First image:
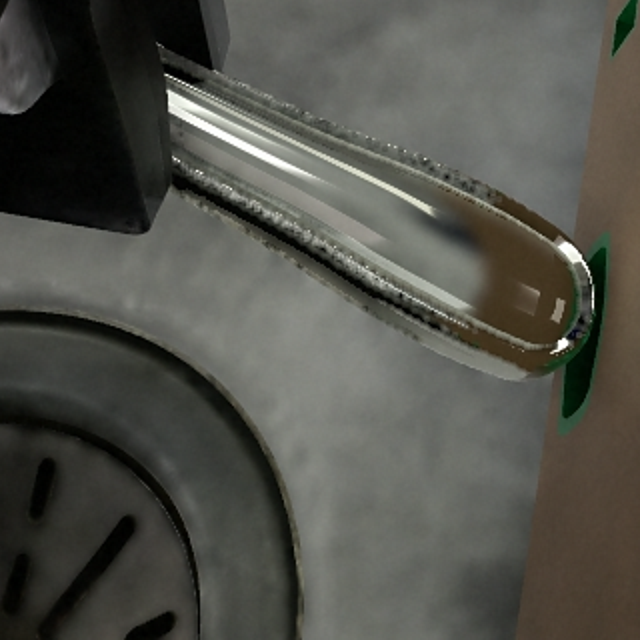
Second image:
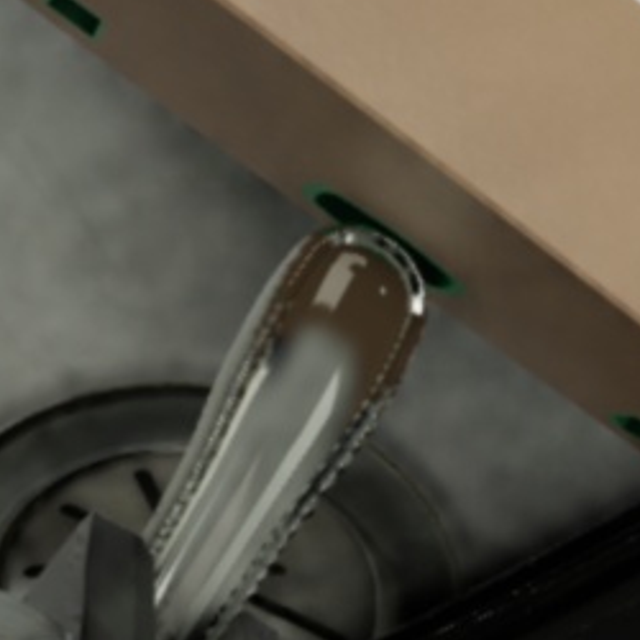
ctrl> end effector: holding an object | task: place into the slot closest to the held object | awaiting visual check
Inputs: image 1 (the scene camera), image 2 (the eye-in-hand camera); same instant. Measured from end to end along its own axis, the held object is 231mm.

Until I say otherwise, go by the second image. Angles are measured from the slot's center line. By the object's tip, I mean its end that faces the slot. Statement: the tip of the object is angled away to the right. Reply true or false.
false
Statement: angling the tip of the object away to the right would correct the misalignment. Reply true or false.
true
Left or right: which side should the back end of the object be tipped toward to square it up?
Left
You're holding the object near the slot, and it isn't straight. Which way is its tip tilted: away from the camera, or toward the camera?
away
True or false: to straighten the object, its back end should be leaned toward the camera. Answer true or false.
false
